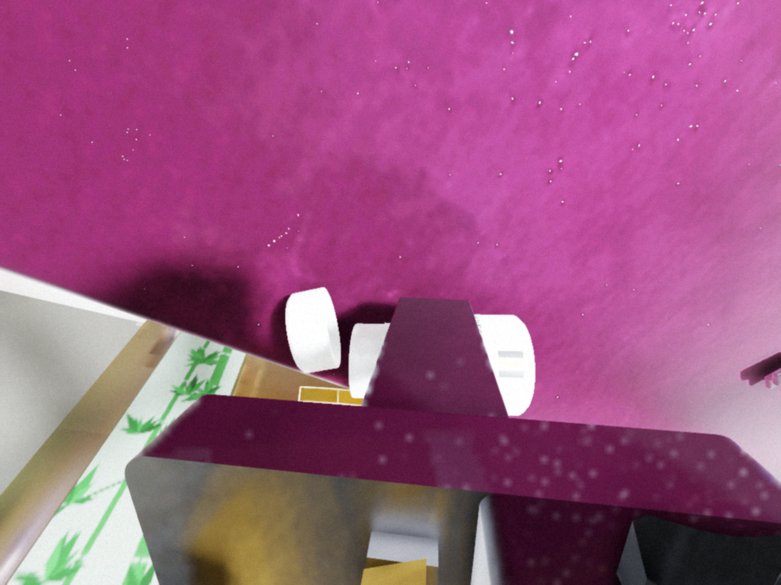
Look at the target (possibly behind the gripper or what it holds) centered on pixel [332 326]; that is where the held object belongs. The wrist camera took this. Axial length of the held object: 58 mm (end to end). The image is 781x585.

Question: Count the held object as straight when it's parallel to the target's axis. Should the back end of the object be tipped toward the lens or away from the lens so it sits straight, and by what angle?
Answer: Away from the lens, 4°
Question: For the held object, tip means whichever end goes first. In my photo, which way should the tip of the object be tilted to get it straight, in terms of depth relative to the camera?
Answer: Toward the camera
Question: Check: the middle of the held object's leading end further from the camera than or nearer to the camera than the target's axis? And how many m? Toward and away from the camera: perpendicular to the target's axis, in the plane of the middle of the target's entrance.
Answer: Unclear from this view: somewhere between 0.0130 m nearer and 0.0030 m nearer. I'd look again from closer, or from another side.
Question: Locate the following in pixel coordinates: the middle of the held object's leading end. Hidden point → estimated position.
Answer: (354, 359)
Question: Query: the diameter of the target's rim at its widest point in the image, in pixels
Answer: 69 px
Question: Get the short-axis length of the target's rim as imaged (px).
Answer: 11 px
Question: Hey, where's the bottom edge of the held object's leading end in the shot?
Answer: (353, 397)
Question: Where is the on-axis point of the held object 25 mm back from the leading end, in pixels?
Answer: (425, 361)
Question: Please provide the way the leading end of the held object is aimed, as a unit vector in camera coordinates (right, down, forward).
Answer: [-1.00, -0.01, 0.05]
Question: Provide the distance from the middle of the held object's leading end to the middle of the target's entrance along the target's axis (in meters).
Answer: 0.0068 m
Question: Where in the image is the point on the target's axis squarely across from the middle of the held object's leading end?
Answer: (350, 323)
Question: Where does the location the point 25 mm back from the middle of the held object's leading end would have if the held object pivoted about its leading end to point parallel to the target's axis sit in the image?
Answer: (423, 346)
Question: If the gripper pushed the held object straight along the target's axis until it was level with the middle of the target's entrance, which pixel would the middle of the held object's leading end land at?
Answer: (336, 363)
